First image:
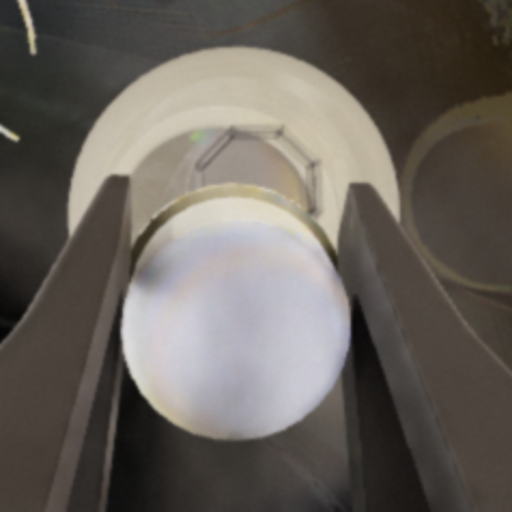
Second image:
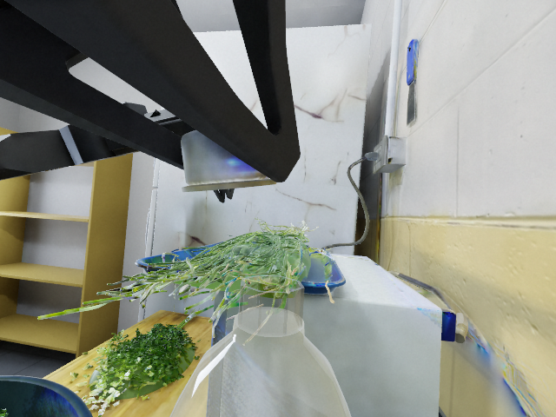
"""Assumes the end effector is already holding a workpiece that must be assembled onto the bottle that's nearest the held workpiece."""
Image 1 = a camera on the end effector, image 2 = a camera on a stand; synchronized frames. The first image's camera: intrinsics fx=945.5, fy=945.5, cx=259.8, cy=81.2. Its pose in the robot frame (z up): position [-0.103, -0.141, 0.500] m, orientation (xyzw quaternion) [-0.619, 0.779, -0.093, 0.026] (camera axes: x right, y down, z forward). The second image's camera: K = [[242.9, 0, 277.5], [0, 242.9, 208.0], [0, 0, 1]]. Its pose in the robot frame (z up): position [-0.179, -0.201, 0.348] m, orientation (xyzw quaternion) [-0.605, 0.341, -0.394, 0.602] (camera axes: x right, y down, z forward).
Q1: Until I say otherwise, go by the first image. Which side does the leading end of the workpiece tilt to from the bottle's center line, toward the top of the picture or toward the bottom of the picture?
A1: up
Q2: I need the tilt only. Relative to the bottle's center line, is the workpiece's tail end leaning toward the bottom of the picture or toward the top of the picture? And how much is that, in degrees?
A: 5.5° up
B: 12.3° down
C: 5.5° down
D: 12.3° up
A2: B
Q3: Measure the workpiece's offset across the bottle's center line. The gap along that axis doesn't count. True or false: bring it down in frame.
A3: False
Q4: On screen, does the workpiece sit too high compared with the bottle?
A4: No
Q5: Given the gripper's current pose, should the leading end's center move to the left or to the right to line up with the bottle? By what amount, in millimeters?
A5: 6.5 mm right
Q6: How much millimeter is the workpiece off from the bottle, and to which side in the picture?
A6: 6.5 mm to the left
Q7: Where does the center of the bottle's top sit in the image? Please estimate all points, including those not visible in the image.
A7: [259, 187]
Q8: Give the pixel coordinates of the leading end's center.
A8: [232, 294]
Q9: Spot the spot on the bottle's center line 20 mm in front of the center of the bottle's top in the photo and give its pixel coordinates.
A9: [268, 179]
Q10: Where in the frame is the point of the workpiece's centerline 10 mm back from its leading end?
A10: [235, 313]
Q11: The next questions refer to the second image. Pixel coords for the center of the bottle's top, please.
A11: [271, 282]
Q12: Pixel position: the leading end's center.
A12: [231, 187]
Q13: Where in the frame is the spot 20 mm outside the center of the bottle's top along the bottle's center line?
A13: [275, 231]
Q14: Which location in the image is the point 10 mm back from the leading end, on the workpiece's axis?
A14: [228, 159]
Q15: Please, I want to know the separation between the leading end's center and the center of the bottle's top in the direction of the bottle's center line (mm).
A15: 35.1
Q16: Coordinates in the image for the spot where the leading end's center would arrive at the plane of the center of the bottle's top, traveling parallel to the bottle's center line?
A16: [223, 287]
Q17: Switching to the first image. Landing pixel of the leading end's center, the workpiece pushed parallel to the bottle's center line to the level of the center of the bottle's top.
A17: [224, 286]
